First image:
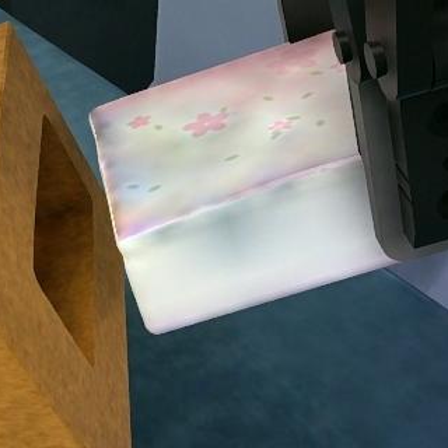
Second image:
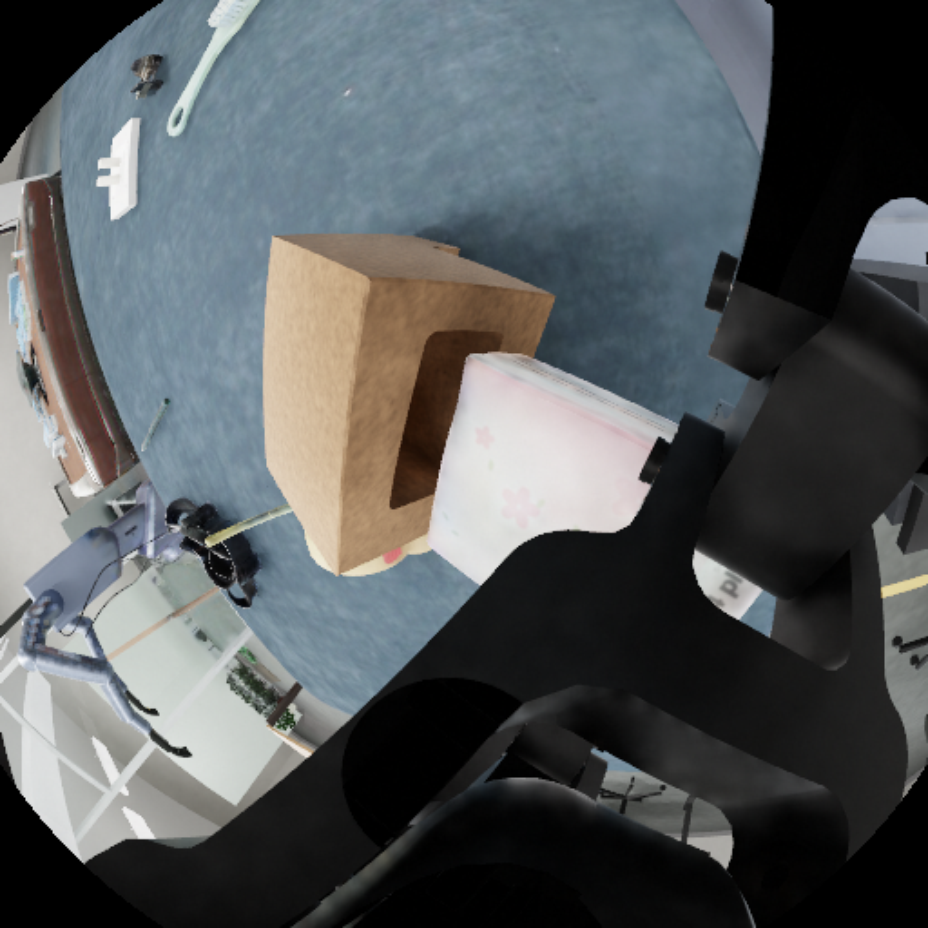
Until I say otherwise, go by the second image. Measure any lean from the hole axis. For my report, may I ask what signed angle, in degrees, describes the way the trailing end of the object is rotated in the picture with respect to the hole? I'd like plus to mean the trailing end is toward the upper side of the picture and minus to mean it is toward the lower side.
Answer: +9°
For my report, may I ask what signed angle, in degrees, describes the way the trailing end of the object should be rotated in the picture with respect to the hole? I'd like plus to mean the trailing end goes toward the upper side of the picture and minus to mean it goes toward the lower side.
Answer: -9°
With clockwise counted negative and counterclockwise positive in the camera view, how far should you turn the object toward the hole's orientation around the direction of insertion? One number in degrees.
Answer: +4°
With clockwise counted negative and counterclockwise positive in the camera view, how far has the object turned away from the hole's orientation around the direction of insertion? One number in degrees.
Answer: -4°
